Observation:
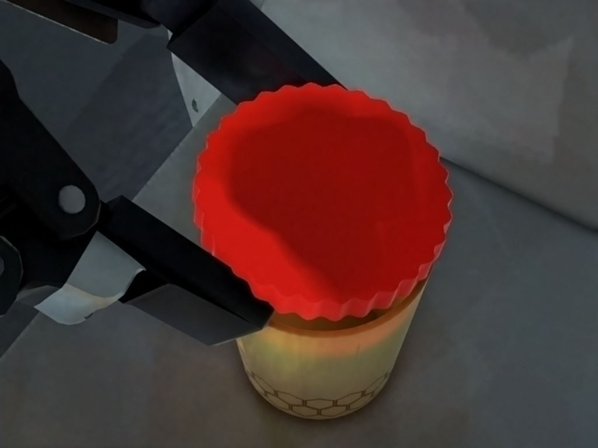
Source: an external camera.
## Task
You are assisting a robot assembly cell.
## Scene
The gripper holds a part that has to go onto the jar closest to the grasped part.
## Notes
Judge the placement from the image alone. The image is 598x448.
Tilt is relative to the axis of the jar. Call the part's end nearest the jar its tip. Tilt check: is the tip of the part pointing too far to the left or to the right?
left

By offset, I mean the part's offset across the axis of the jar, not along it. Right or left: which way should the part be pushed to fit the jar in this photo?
It should be pushed to the right.

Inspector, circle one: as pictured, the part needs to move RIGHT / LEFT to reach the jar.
Right

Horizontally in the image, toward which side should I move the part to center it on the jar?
The right.

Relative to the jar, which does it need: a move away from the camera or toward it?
toward

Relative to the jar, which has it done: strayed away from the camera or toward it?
away
